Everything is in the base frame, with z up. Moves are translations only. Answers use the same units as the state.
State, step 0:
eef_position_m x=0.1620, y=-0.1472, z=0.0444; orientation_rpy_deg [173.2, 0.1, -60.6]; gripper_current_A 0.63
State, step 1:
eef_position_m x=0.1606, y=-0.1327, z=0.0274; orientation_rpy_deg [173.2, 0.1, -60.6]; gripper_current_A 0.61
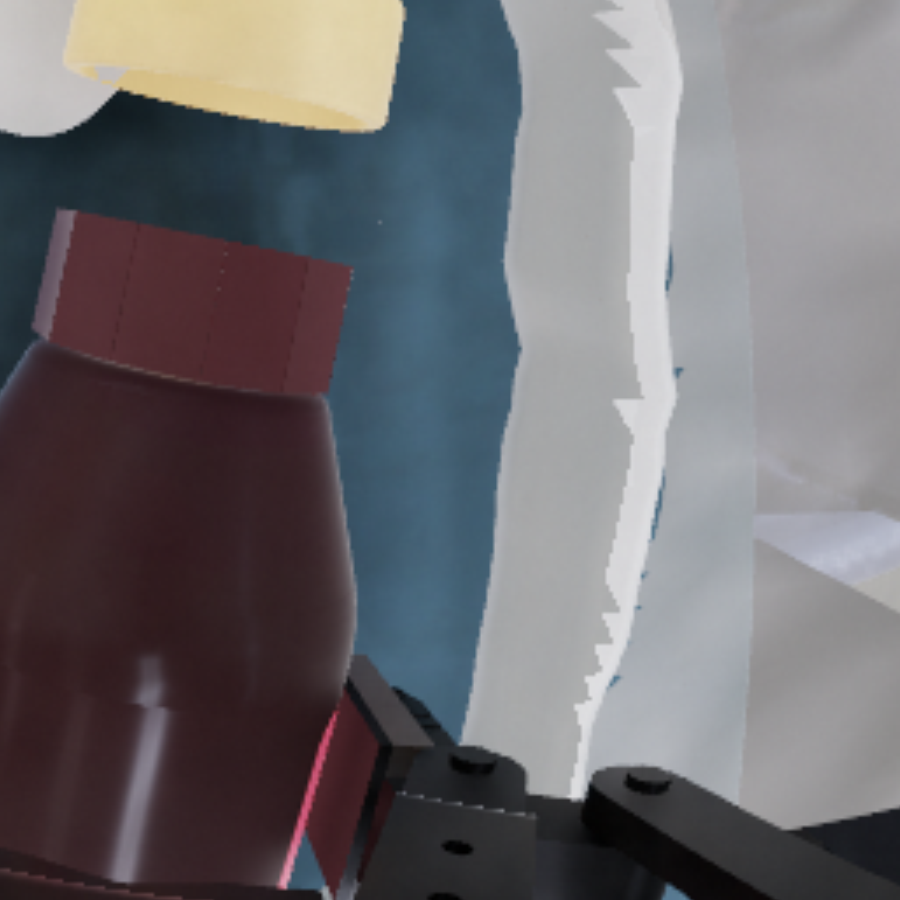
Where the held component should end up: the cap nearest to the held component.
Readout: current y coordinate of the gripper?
-0.1327
